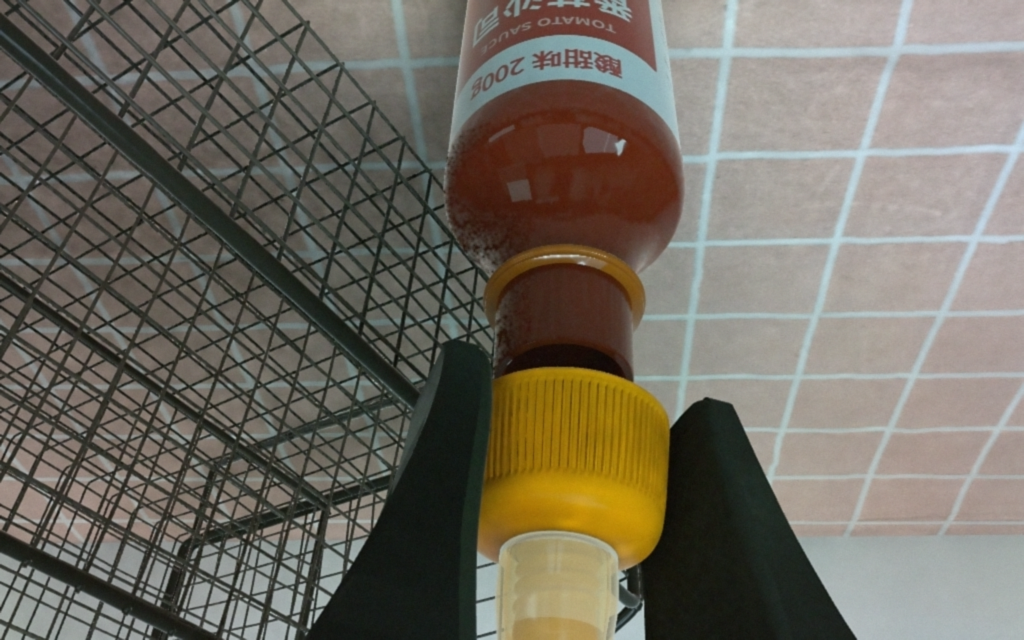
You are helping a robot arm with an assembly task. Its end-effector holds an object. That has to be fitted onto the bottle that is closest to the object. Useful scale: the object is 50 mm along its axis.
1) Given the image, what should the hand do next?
Swing the object's rear end 2 degrees right and 5 degrees to the near side, pivoting on its leading end. Shift the object 5.9 mm to the far side. Then push it straight on.
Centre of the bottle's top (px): (563, 383)
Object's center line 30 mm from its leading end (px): (557, 611)
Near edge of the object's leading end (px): (564, 364)
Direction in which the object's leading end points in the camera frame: [0.07, -0.80, 0.60]
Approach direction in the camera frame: [0.04, -0.75, 0.67]
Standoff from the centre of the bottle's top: 12.3 mm
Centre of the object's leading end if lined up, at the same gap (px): (563, 443)
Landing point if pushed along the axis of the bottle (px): (565, 362)
